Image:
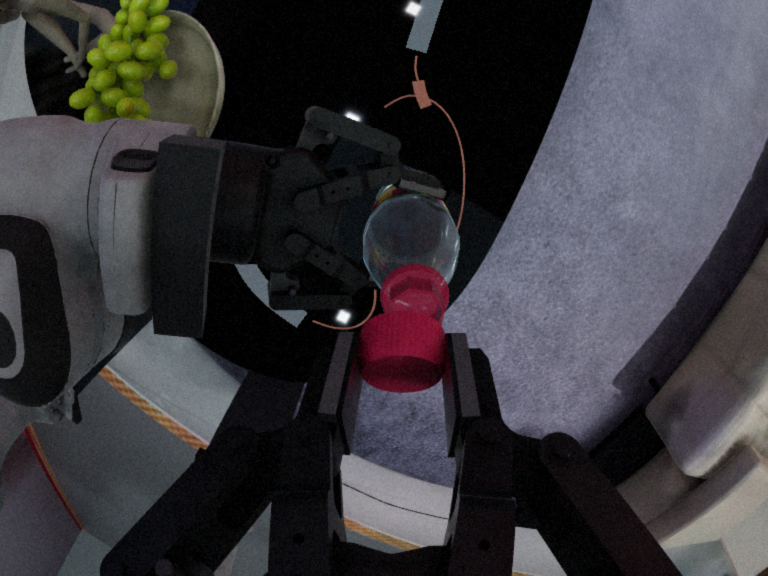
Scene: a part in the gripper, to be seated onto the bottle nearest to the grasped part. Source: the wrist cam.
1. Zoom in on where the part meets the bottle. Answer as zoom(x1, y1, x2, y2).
zoom(330, 240, 490, 400)
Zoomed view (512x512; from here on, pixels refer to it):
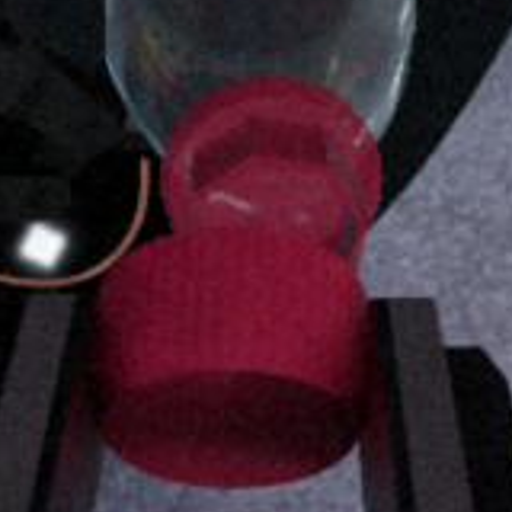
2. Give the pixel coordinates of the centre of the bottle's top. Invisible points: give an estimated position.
(274, 240)
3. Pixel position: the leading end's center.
(232, 309)
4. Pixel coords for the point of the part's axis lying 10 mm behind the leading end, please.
(230, 386)
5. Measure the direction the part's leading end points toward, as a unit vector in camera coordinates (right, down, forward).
[0.05, -0.75, 0.66]
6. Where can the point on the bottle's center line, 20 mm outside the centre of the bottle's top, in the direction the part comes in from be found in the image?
(278, 327)
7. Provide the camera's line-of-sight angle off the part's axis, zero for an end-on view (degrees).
56
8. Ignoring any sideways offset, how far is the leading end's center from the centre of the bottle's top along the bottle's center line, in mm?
21.4 mm
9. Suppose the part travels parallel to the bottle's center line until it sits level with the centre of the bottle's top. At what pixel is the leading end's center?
(233, 216)
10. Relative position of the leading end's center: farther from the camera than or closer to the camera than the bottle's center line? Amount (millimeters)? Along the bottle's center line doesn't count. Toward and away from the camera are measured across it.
3.6 mm closer
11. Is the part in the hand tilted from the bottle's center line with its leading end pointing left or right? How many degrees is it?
1 degree right
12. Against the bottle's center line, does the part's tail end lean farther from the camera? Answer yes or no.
yes
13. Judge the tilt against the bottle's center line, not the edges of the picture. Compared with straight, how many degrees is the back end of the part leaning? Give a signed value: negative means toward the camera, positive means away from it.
+22°
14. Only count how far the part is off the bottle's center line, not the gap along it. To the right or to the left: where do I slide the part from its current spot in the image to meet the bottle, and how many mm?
To the right, 5.2 mm
